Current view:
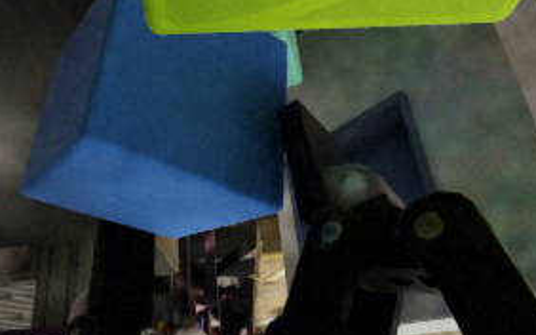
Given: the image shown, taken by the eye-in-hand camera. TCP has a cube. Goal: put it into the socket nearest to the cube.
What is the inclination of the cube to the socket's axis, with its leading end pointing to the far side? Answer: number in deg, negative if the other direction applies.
1
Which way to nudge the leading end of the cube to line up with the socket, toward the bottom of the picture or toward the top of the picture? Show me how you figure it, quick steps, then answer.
Leading end at (229,148), socket at (352,203)
Gap along the axis ≈ 59.8 mm
Pushed straight in, it lands at (360,176)
Its miss has a component of 27.8 px toward the top of the picture
Scale that way ≈ 2.58 px/mm
Offset = 27.8 / 2.58 = 10.8 mm
Final answer: Down
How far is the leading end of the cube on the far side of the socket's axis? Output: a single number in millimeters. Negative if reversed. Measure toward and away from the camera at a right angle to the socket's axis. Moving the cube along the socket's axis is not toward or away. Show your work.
Leading end at (229,148), socket at (352,203)
Gap along the axis ≈ 59.8 mm
Pushed straight in, it lands at (360,176)
Its miss has a component of 2.7 px to the near side
Scale that way ≈ 1.96 px/mm
Offset = 2.7 / 1.96 = 1.4 mm
Final answer: -1.4
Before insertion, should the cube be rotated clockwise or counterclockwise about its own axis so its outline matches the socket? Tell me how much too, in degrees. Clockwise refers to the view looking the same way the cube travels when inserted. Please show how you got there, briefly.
Across its leading end, its midline runs from (220,229) to (236,78)
Matched to the socket, that would run from (226,227) to (231,82)
So it's rolled about 6° clockwise
Final answer: Counterclockwise, 6°
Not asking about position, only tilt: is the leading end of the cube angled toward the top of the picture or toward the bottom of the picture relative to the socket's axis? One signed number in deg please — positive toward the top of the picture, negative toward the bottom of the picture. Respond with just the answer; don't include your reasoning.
-8
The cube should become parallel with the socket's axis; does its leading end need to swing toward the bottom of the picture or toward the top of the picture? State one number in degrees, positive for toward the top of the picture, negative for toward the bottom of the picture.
8
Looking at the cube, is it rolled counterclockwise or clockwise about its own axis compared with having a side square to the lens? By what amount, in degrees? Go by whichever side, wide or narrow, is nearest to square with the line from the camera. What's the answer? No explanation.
Counterclockwise, 28°
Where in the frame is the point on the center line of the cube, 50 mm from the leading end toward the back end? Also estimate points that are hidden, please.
(90,93)
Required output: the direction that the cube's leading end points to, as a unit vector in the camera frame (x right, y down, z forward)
[0.85, 0.33, 0.41]
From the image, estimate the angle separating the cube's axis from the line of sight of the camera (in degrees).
60°
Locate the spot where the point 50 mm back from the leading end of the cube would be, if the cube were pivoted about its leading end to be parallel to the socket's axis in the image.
(83,116)
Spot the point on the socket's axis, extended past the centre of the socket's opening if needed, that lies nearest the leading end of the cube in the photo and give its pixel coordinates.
(221,179)
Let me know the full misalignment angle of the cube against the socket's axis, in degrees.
8°
